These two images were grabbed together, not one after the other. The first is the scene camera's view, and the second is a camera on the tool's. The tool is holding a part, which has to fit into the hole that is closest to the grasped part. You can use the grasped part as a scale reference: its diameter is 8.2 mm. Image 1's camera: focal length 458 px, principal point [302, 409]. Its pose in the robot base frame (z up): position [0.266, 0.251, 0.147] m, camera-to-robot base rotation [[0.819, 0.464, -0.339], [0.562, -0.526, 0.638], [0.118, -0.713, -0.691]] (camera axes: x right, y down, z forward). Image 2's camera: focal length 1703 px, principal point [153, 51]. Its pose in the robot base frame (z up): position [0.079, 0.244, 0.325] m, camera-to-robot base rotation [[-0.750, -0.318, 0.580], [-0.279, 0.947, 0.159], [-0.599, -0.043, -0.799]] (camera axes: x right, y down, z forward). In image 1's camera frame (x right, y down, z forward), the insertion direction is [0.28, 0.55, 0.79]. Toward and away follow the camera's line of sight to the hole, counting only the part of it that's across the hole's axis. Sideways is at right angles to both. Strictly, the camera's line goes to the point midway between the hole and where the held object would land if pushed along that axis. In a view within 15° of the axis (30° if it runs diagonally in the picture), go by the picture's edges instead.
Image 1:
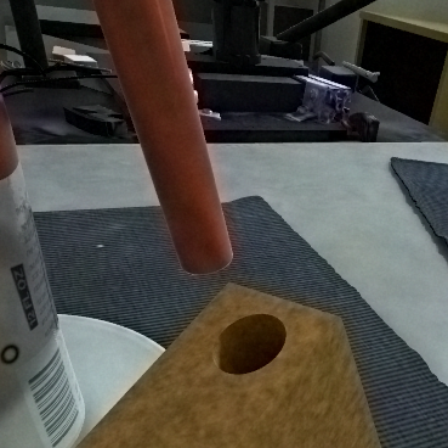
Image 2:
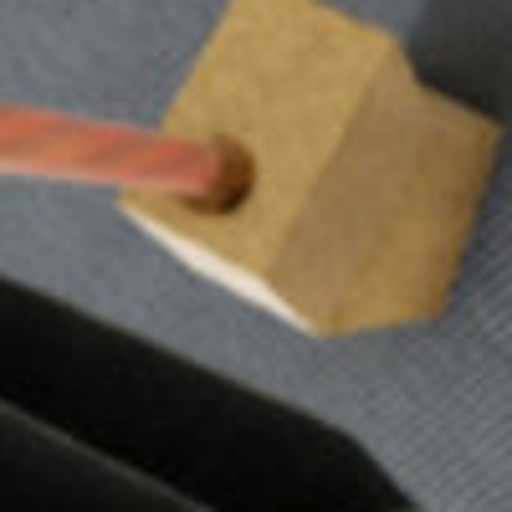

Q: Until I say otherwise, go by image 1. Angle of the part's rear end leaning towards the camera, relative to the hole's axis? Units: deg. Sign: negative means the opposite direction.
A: -6
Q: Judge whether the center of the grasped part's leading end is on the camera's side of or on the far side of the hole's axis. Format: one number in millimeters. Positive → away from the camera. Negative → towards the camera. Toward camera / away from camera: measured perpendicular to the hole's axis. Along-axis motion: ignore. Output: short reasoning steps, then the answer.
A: Image 1: leading end at [207, 262], hole at [248, 342]
Image 2: leading end at [195, 165], hole at [213, 174]
Let g be the gap along the axis, d the offset away from image 1's camera, and s the offset to the right in image 1
s ≈ 0.6 mm
In image 1 it looks 13.8 mm out along the axis: 0.75 g + 0.66 d = 13.8
In image 2 it looks 2.8 mm out along the axis: 0.35 g - 0.92 d + 0.16 s = 2.8
Solving: g = 15.7 mm, d = 3.0 mm
Final answer: 3.0
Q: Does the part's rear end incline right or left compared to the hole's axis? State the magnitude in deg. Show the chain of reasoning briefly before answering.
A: Leading end at [207, 262]
20 mm back along its center line: [165, 113]
If it were straight, that would be at [133, 130]
The difference has a component of 36.1 px right
At about 8.12 px/mm, that's 36.1 / 8.12 = 4.4 mm
Its rear end leans asin(4.4 / 20) = 13° that way, so its leading end points left
Final answer: Right, 13 deg
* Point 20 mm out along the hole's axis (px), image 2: [182, 140]
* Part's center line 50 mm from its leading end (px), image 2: [46, 143]
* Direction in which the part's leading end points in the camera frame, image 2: [0.40, 0.12, 0.91]
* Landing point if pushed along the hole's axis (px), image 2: [219, 191]
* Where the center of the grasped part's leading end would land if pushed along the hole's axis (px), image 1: [246, 331]
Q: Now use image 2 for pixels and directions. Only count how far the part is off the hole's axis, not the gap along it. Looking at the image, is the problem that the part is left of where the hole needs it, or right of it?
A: It's right of it.
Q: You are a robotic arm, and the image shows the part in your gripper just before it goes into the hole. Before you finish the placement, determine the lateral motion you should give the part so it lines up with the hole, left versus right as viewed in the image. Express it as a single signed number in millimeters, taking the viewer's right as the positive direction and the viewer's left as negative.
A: -1.0 mm
